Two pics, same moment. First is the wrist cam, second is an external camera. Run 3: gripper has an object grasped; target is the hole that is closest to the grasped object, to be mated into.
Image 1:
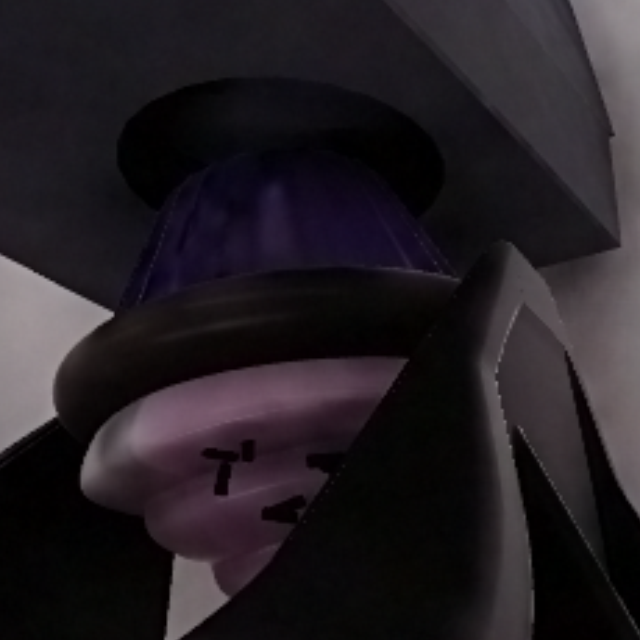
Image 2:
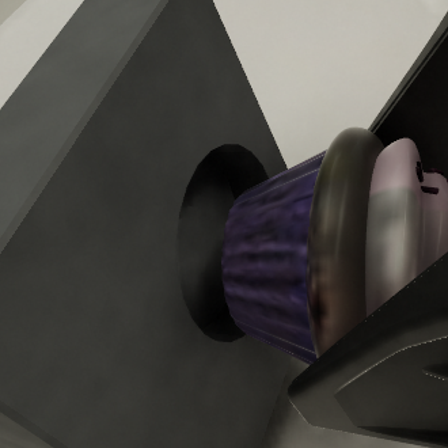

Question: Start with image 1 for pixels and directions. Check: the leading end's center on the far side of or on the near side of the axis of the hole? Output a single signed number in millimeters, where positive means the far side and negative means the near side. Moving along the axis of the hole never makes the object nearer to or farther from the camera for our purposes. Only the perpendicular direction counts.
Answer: 4

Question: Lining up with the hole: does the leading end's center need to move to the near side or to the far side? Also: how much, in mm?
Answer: 4 mm to the near side

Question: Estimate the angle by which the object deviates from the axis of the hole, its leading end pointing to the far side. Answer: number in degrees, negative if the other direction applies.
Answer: 1

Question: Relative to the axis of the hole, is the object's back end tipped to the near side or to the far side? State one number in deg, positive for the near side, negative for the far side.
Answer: 1

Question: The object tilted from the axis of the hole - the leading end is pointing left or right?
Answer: left

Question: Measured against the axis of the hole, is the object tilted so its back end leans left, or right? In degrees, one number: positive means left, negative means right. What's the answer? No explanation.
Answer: -10
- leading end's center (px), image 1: (274, 205)
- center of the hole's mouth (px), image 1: (279, 174)
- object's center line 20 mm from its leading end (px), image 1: (292, 351)
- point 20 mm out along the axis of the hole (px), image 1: (266, 322)
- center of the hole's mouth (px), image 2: (234, 244)
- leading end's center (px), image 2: (245, 263)
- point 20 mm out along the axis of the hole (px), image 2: (322, 248)
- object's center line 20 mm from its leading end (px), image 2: (339, 262)
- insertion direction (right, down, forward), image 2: [-0.89, -0.08, 0.44]
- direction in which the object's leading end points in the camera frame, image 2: [-0.96, -0.01, 0.29]
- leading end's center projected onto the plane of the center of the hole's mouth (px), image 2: (235, 262)
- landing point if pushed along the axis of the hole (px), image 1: (276, 189)

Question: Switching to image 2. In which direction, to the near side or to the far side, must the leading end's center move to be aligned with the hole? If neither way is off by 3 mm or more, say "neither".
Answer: neither

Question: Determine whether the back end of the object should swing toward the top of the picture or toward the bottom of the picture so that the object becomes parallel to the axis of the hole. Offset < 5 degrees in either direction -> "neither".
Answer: neither

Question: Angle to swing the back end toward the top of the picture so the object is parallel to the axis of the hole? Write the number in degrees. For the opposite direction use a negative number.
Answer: -3
